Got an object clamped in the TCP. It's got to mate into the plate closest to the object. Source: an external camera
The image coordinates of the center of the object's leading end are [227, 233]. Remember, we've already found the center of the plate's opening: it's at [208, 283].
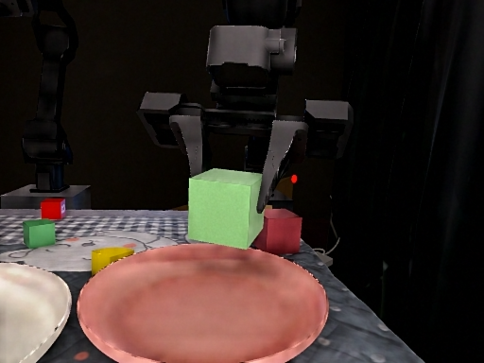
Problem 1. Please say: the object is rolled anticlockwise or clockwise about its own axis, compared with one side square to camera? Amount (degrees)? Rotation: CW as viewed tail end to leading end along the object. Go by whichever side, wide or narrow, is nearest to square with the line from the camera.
clockwise, 19°

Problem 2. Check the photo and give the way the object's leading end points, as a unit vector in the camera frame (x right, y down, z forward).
[-0.05, 0.97, 0.22]

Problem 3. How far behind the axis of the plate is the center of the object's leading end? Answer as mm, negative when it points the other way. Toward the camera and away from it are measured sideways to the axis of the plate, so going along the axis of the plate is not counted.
7.8

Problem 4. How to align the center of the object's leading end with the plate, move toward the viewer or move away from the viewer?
toward

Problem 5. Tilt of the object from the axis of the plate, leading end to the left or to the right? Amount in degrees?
0°

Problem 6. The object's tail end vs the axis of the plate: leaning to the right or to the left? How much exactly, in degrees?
0°

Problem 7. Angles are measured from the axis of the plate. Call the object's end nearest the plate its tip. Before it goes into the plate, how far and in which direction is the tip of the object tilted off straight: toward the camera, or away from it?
4° away from the camera

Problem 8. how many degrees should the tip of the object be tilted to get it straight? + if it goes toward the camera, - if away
+4°

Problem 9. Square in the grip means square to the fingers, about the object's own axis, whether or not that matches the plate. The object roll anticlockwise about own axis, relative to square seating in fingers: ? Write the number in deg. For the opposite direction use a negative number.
-9

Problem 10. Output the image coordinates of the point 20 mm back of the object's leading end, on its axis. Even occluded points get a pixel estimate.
[228, 210]

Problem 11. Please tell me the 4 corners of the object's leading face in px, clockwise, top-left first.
[187, 238], [211, 220], [263, 228], [246, 249]

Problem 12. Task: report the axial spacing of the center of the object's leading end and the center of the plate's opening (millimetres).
42.0 mm

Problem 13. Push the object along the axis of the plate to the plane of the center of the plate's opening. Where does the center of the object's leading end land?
[225, 279]
